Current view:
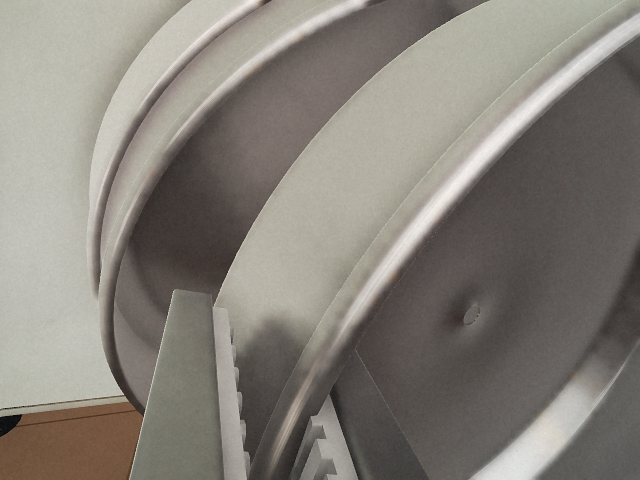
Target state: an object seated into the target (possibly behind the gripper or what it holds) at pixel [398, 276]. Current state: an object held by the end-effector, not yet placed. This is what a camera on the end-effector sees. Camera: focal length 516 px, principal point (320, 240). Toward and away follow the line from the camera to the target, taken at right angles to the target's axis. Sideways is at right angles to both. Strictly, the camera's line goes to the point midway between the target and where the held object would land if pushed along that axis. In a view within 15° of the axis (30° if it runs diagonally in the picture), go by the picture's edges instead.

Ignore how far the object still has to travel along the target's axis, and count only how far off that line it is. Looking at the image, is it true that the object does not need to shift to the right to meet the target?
Yes

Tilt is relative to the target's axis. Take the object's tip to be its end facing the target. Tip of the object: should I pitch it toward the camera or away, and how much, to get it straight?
Toward, 4.9°

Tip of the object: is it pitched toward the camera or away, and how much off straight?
Away, 4.9°

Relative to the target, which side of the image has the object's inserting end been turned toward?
Left

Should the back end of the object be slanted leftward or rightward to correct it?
It should be slanted leftward.

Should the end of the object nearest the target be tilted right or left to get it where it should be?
right
